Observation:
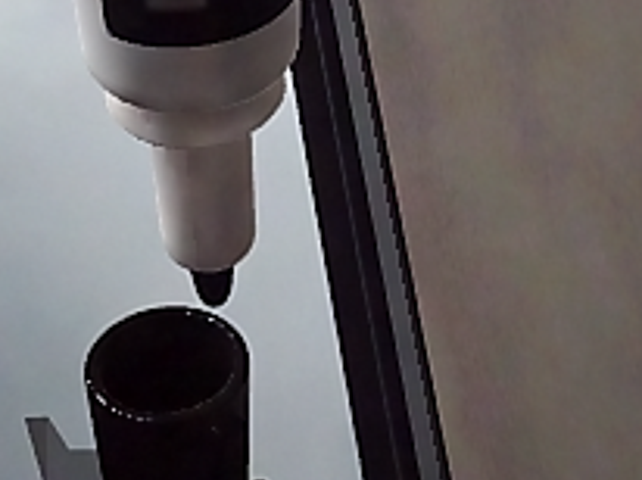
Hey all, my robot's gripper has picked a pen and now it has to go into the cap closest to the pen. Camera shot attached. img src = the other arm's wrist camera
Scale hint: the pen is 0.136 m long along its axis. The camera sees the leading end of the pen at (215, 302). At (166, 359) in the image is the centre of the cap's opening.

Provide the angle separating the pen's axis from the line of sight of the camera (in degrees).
40°

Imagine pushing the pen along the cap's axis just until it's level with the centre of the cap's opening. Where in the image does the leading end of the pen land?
(218, 368)

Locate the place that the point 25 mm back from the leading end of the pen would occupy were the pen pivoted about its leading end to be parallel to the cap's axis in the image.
(202, 32)

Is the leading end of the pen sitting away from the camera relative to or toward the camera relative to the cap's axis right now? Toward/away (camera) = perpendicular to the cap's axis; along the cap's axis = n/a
toward

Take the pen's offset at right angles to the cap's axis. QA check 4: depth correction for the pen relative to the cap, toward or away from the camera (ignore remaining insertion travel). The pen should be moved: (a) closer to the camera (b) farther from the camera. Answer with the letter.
b

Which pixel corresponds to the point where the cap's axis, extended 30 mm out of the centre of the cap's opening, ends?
(144, 52)

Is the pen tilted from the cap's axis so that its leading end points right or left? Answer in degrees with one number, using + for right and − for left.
2

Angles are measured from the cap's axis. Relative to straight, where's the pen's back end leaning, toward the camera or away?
It's leaning toward the camera.

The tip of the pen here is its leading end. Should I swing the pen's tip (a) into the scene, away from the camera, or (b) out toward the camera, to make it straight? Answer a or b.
b

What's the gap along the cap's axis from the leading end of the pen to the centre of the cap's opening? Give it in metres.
0.0072 m

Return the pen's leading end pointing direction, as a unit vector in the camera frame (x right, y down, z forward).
[0.04, 0.81, 0.59]

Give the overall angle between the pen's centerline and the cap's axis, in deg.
9°
